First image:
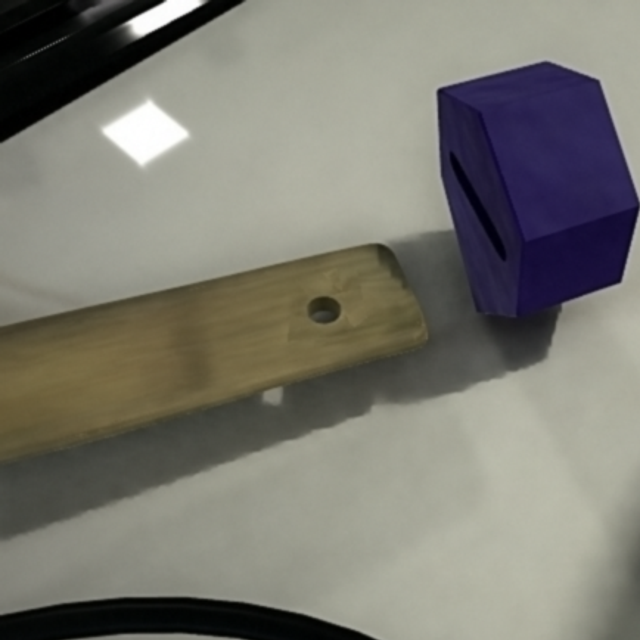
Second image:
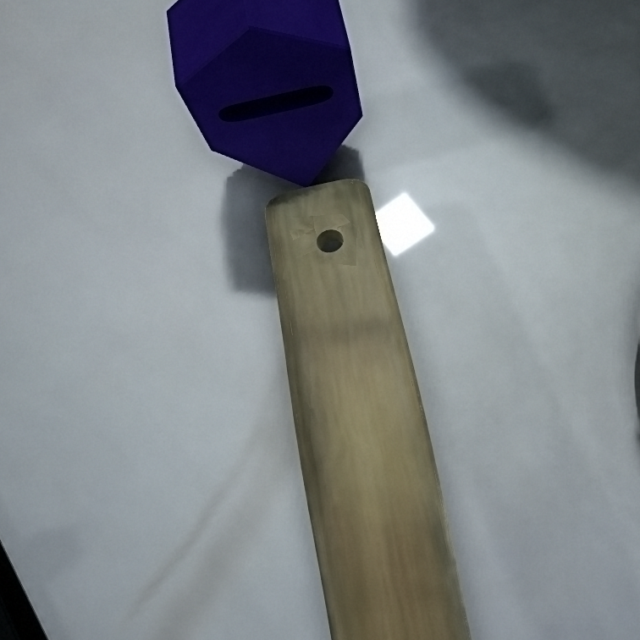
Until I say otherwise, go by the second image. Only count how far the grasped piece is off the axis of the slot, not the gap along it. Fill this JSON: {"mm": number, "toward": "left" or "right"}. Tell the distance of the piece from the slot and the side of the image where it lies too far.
{"mm": 5.2, "toward": "right"}
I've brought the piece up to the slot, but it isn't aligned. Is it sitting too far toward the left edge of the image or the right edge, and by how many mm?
The right edge, 5.2 mm
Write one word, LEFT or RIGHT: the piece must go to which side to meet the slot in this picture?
LEFT
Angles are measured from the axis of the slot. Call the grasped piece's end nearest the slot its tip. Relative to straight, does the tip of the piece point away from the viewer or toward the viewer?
away
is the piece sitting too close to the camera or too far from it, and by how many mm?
too far from the camera, 13.9 mm
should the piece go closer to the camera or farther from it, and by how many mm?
closer to the camera, 13.9 mm
